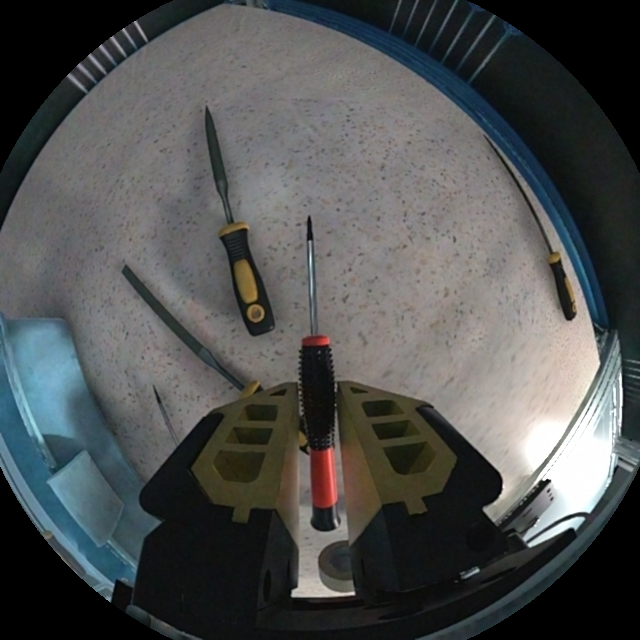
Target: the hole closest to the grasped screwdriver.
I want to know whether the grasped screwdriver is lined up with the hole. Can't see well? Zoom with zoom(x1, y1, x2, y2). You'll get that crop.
zoom(240, 440, 420, 620)
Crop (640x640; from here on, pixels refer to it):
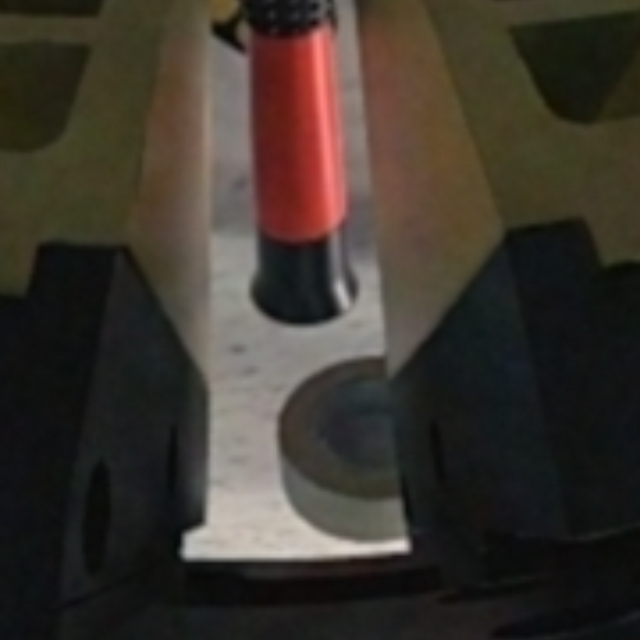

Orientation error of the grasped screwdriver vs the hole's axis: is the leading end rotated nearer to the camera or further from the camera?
nearer

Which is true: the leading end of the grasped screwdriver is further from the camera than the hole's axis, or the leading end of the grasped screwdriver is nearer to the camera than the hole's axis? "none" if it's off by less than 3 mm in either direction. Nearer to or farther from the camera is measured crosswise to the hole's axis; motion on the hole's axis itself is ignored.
further

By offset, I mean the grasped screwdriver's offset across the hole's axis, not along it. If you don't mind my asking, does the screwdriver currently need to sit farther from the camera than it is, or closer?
closer
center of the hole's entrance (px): (376, 424)
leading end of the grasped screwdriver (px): (304, 295)
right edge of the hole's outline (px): (438, 420)
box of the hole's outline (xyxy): [315, 380, 438, 470]
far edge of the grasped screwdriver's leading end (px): (305, 261)
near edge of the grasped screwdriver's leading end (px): (302, 332)
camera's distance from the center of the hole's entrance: 16.0 cm
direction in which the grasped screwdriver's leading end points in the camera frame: [0.05, 1.00, -0.02]
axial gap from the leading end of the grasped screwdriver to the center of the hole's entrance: 32.5 mm
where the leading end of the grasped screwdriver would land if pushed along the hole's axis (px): (310, 404)
